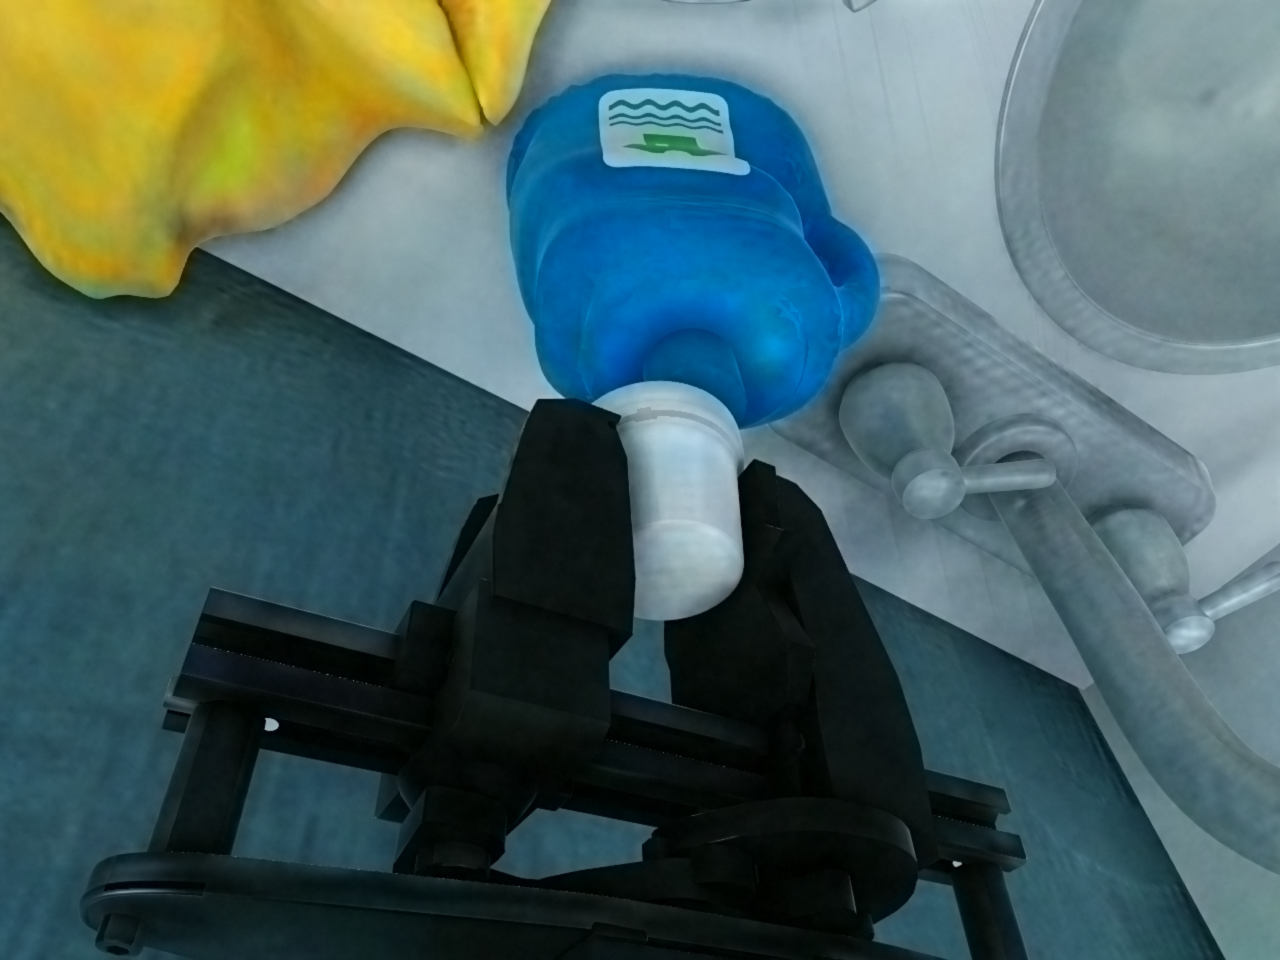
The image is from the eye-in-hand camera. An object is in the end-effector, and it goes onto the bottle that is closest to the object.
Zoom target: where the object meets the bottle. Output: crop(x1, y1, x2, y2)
crop(450, 250, 850, 650)
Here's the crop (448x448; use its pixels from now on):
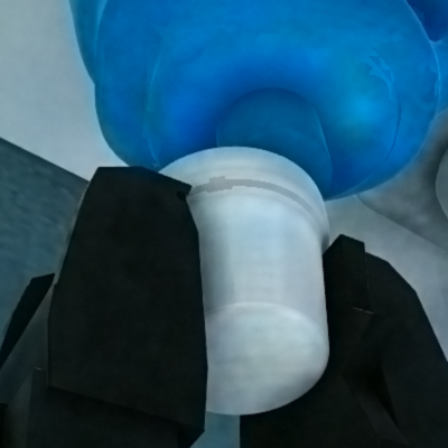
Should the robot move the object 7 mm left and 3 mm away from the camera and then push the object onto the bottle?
Not yet. That move goes the wrong way. Tilt the object's back end 7° toward the camera, pivoting on its leading end. Shift the object 7 mm right and 3 mm away from the camera. Then push it straight on.
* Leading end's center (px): [227, 221]
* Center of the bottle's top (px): [277, 178]
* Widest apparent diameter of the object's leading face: 195 px
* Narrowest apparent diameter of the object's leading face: 145 px
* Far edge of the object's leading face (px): [239, 289]
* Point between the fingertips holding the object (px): [218, 260]
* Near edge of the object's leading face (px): [213, 145]
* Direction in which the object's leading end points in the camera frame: [-0.08, -0.69, 0.72]
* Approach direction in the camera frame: [-0.05, -0.60, 0.80]
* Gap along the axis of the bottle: 12 mm
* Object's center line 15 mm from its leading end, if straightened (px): [235, 295]
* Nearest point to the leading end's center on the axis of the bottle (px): [287, 230]
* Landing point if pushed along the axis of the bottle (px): [221, 170]
